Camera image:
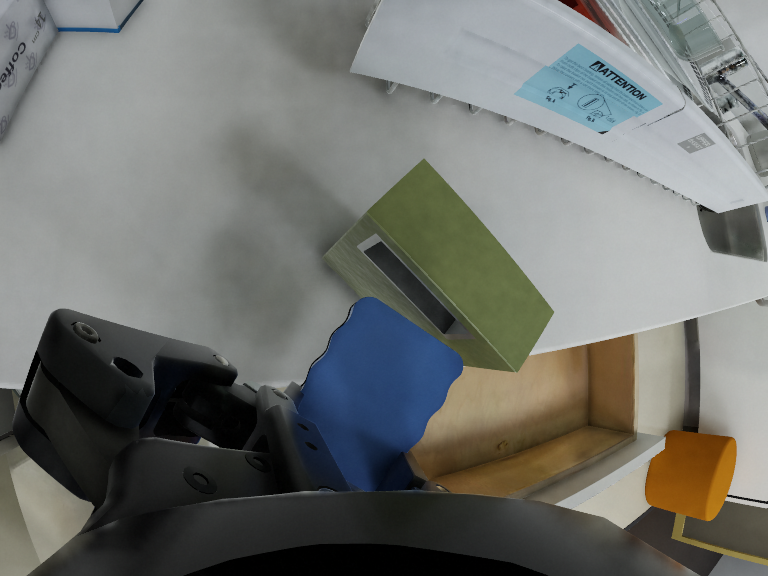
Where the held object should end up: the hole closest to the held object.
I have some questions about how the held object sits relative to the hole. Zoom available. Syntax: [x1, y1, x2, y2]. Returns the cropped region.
[280, 180, 580, 480]
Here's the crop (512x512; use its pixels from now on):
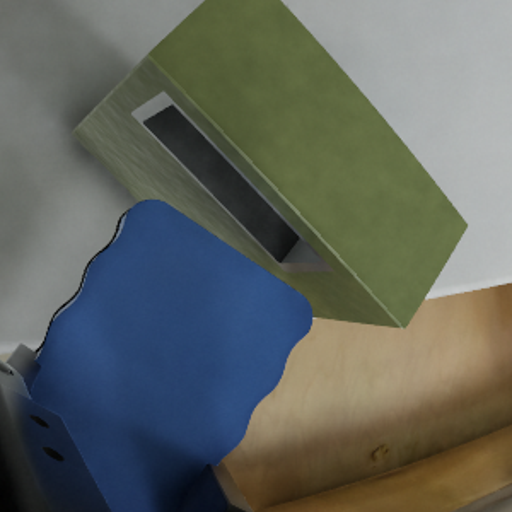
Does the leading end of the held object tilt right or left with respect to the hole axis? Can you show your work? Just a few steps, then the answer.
Leading end at (227, 249)
50 mm back along its center line: (116, 419)
If it were straight, that would be at (93, 406)
The difference has a component of 26.9 px right
At about 4.21 px/mm, that's 26.9 / 4.21 = 6.4 mm
Its back end leans asin(6.4 / 50) = 7° that way, so its leading end points left
So: Left
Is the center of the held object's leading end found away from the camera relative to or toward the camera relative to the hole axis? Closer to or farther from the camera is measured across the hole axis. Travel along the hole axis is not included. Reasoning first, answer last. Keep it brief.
Leading end at (227, 249), hole at (231, 191)
Gap along the axis ≈ 10.5 mm
Pushed straight in, it lands at (252, 218)
Its miss has a component of 7.6 px away from the camera
Scale that way ≈ 1.45 px/mm
Offset = 7.6 / 1.45 = 5.2 mm
So: Away
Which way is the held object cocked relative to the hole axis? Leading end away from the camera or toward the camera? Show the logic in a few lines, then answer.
If it were straight, the held object would be seen about 73° from end-on
It's seen about 81° from end-on
Its back end leans 81 - 73 = 8° away from the camera, so its leading end points toward the camera
So: Toward
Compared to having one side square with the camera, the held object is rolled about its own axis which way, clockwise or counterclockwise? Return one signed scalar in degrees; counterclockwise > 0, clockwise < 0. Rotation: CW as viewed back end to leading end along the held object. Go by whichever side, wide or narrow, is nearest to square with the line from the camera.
-10
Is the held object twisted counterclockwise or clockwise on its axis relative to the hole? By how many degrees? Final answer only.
9 deg counterclockwise
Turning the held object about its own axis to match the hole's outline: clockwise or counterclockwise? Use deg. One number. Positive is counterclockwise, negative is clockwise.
-9
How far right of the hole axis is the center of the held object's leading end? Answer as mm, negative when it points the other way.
8.6
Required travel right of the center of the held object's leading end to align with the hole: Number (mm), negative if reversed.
-8.6
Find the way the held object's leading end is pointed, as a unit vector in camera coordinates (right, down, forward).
[0.54, -0.81, 0.20]
